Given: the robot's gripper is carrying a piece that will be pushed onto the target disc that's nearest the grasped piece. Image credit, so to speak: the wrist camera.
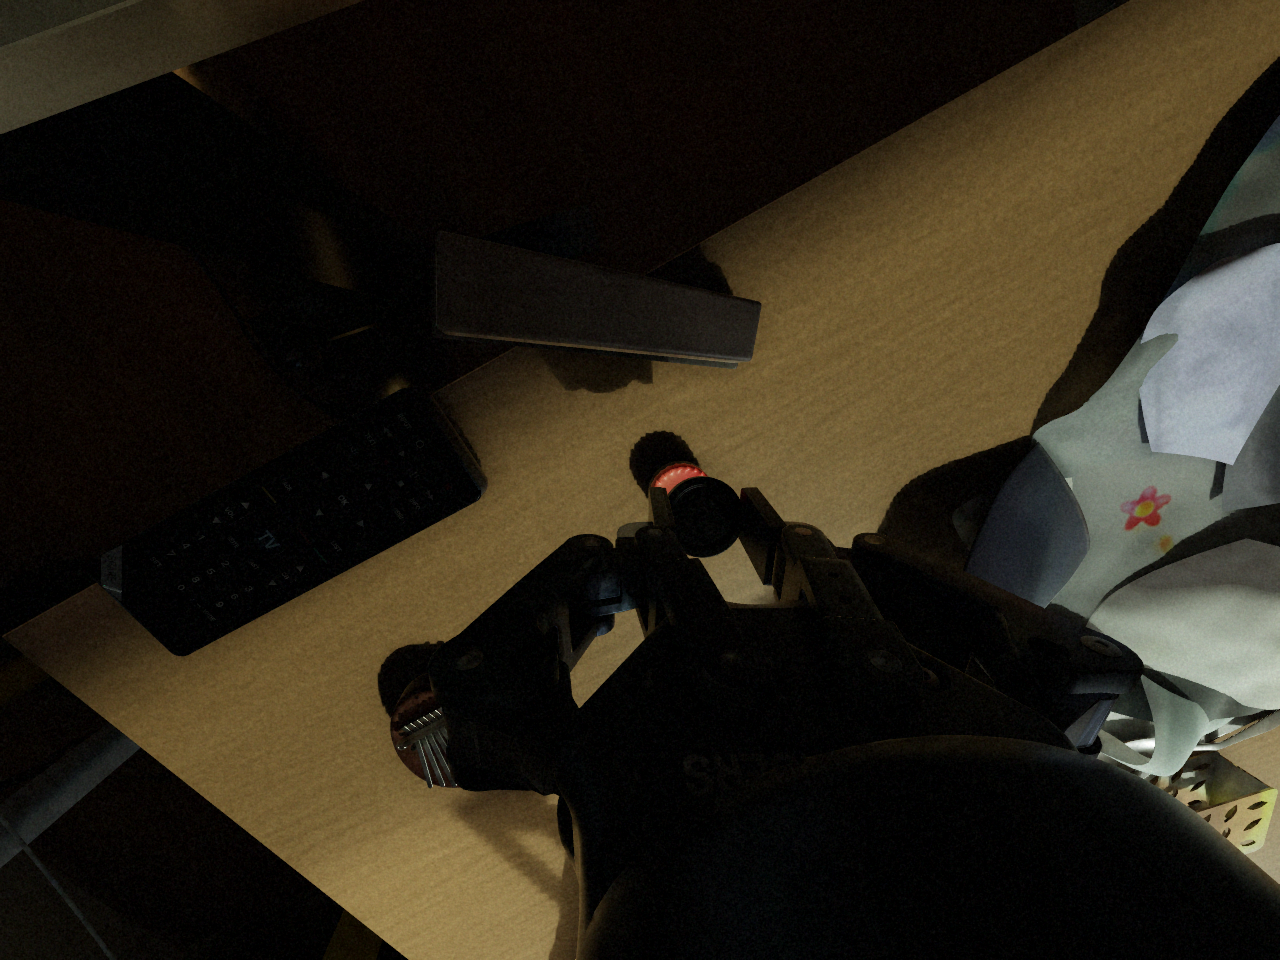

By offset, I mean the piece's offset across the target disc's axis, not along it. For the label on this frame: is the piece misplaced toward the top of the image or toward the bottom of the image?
Top

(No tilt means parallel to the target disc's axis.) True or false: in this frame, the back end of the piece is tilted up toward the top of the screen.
True

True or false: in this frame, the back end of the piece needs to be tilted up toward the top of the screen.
False
